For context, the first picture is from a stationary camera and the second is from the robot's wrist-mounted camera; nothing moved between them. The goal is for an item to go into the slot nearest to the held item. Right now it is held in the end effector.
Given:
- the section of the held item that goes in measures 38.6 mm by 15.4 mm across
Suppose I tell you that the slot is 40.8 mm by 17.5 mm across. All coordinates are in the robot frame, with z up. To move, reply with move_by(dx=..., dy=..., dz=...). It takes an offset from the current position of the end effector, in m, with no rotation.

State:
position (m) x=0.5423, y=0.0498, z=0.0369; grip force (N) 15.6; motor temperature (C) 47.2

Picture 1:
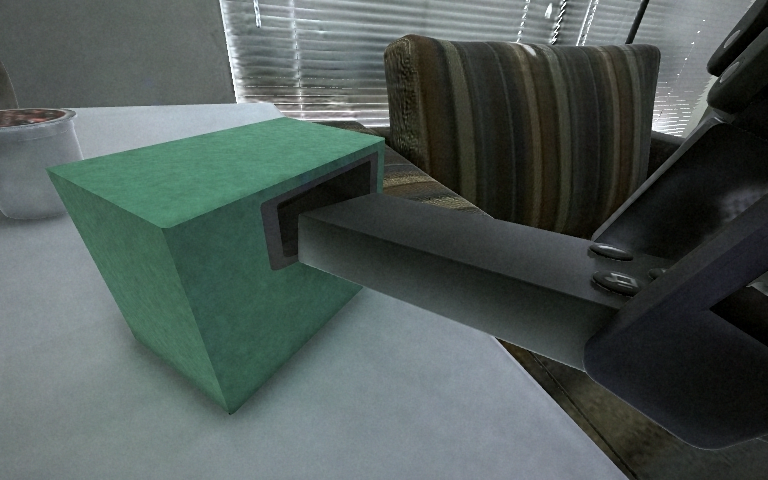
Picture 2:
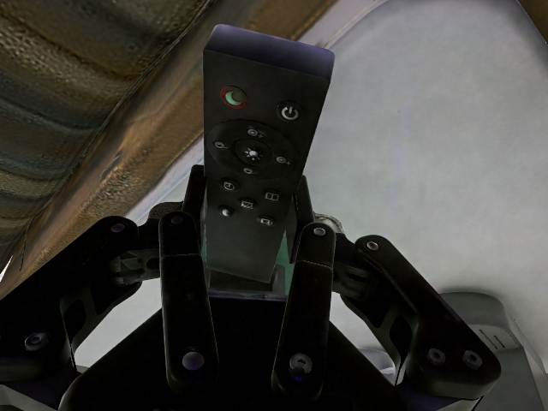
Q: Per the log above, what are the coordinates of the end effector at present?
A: x=0.5423, y=0.0498, z=0.0369
